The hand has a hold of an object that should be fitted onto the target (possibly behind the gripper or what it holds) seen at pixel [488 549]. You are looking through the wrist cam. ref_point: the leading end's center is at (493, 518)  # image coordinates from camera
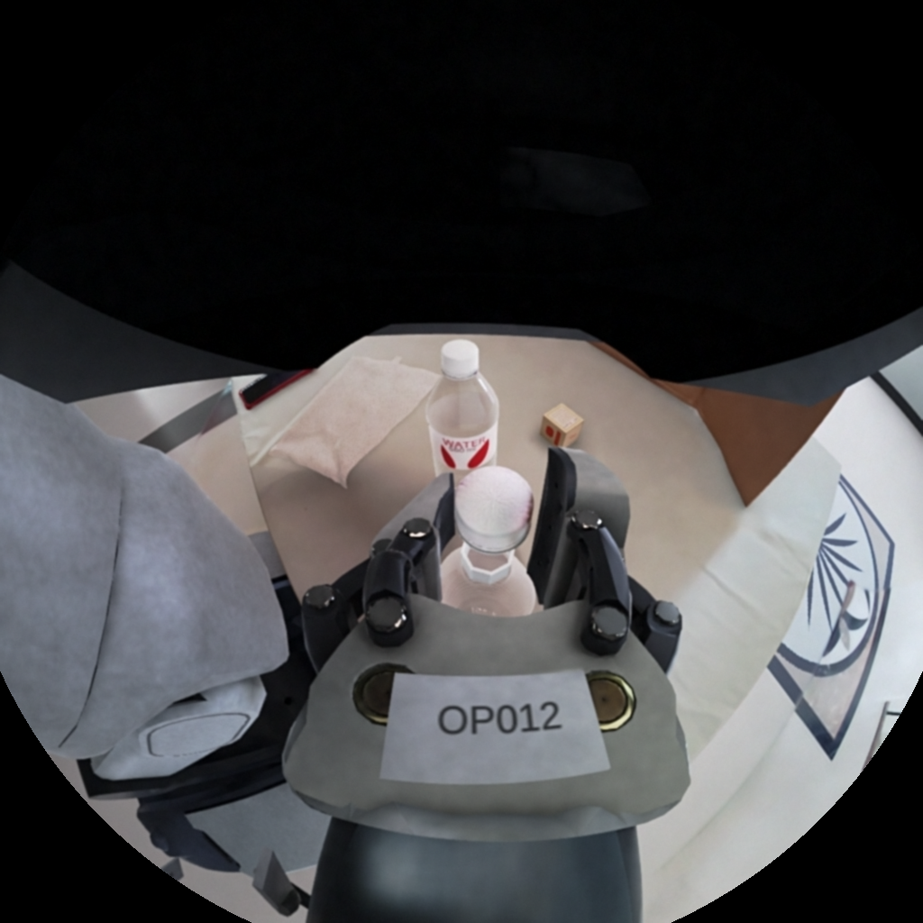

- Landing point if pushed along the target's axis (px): (490, 544)
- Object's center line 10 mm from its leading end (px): (494, 508)
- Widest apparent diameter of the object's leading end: 76 px
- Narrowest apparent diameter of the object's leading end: 69 px
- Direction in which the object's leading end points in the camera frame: [0.04, 0.54, 0.84]
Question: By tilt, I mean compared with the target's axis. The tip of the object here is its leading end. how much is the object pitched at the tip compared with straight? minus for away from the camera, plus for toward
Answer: -5.1°
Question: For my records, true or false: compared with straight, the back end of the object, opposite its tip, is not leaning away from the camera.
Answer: True
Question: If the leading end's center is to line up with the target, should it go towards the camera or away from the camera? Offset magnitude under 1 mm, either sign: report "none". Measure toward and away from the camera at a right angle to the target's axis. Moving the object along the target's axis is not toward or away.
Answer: Towards
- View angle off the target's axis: 23.5°
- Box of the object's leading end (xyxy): [455, 485, 531, 554]
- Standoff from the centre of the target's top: 27.3 mm
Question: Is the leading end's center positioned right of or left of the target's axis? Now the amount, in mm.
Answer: 0.7 mm right
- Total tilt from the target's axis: 5.1°
